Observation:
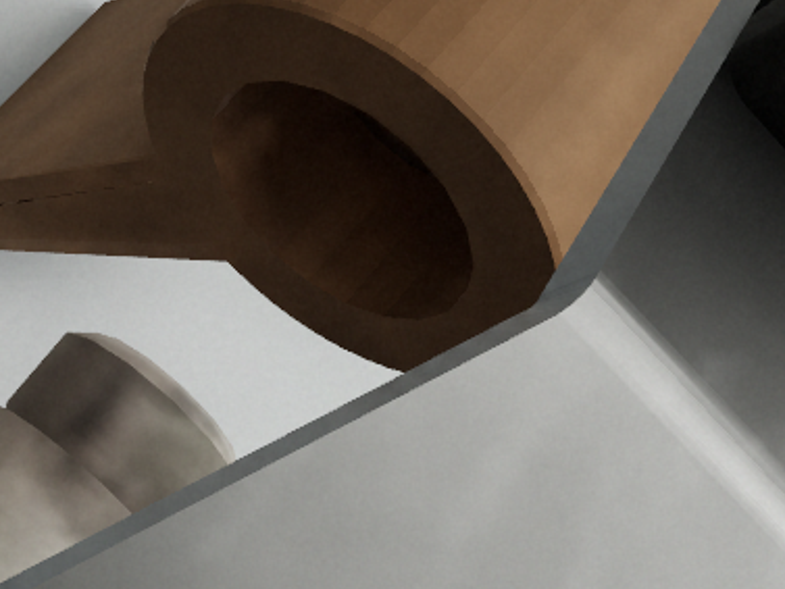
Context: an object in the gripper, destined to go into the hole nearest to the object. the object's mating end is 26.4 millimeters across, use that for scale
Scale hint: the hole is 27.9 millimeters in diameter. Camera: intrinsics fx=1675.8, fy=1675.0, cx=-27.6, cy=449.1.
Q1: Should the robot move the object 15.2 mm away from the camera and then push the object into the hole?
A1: No. That move goes the wrong way. Swing the object's back end 10 degrees towards the camera, pivoting on its leading end. Move the object 15.2 mm towards the camera. Then slide it straight in.

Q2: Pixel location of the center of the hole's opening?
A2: x=336, y=205

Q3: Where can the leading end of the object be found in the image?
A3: x=163, y=400

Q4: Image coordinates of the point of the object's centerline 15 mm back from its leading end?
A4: x=57, y=515

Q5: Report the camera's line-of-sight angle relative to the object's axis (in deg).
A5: 77 degrees

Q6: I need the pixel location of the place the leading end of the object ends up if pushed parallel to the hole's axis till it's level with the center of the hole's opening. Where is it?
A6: x=280, y=267

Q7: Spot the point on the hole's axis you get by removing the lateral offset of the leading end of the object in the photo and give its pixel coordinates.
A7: x=208, y=348

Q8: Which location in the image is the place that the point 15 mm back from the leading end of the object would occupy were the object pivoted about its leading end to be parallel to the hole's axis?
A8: x=63, y=513

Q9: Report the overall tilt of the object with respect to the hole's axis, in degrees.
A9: 10 degrees
